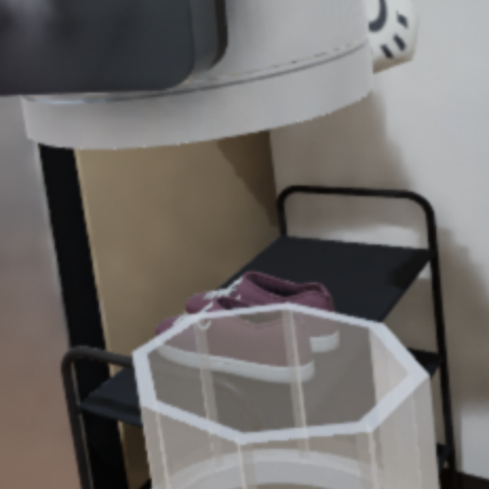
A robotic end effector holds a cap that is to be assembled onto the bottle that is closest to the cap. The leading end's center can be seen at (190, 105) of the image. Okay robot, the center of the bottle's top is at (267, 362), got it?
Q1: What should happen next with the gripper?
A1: Shift the cap 4 mm to the right and 4 mm toward the viewer. Then guide it straight on.

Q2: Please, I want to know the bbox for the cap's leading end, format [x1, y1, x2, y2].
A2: [27, 69, 373, 153]

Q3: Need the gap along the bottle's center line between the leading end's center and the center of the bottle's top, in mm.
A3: 24 mm

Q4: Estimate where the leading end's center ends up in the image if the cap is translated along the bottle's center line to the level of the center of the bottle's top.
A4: (222, 343)

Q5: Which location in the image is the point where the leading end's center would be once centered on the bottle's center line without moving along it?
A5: (236, 109)
